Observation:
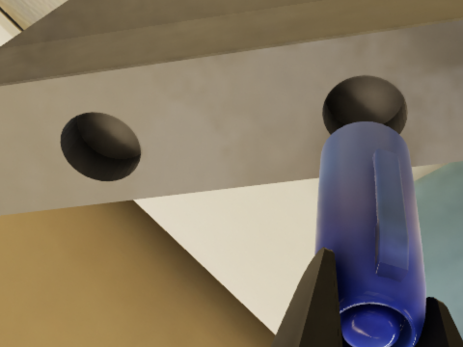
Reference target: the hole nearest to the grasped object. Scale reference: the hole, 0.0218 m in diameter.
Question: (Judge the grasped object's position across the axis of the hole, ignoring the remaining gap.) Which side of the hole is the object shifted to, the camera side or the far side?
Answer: The camera side, 7 mm.
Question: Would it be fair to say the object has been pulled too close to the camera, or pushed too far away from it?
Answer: pulled
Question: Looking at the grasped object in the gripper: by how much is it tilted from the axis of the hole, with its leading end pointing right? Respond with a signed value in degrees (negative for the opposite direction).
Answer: 0
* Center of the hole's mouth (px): (364,113)
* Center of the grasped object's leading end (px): (365,158)
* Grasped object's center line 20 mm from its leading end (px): (367,222)
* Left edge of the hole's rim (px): (322,115)
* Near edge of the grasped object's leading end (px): (363,119)
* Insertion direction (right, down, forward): [0.04, -0.41, 0.91]
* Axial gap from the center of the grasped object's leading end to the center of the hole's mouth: 31 mm
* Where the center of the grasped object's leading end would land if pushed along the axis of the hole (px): (362,88)
